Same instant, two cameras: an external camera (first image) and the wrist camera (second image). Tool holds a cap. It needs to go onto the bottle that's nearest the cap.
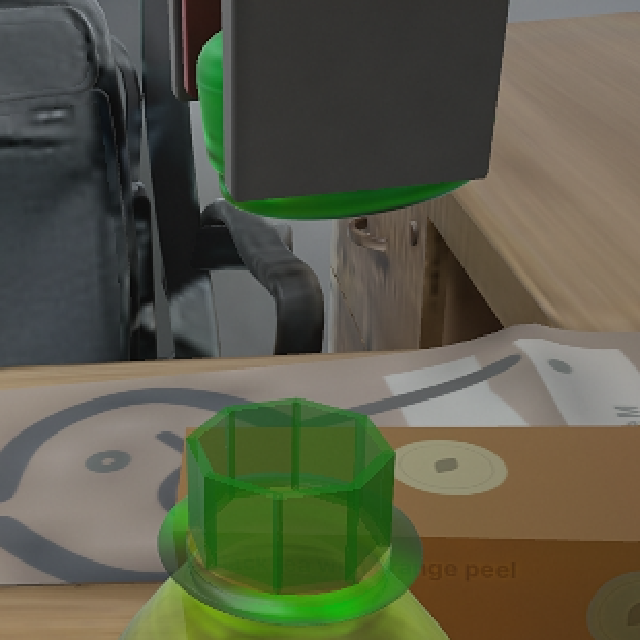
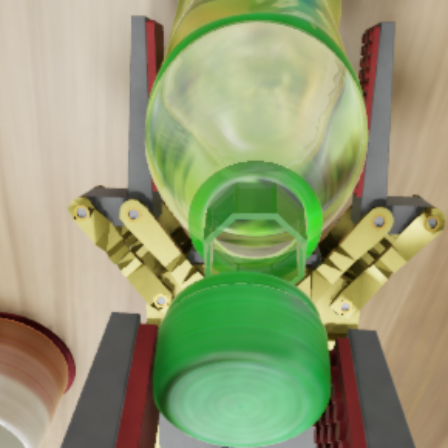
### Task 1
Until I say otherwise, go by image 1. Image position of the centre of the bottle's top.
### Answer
(287, 444)
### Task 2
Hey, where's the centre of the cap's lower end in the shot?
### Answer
(349, 172)
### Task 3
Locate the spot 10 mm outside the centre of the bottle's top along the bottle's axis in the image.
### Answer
(288, 371)
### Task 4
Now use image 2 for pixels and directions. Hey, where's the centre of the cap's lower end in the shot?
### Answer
(242, 329)
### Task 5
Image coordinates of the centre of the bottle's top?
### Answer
(254, 259)
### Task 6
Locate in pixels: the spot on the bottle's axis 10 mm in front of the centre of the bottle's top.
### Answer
(254, 286)
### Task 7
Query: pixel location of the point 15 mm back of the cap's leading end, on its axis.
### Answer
(240, 396)
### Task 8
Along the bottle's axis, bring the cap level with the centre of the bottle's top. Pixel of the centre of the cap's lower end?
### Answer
(245, 231)
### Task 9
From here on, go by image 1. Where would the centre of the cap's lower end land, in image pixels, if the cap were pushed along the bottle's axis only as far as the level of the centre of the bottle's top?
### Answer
(341, 429)
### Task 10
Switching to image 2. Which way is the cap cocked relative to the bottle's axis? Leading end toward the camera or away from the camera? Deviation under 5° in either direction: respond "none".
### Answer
toward
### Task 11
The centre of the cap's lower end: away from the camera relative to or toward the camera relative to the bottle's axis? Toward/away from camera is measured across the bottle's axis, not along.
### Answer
toward
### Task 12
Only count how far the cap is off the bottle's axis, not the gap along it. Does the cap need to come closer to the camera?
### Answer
No.
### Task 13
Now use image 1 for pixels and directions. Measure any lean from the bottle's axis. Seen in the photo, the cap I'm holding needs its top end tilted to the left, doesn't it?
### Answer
No
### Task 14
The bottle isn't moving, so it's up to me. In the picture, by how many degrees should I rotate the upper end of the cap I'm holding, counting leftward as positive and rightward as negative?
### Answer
-6°
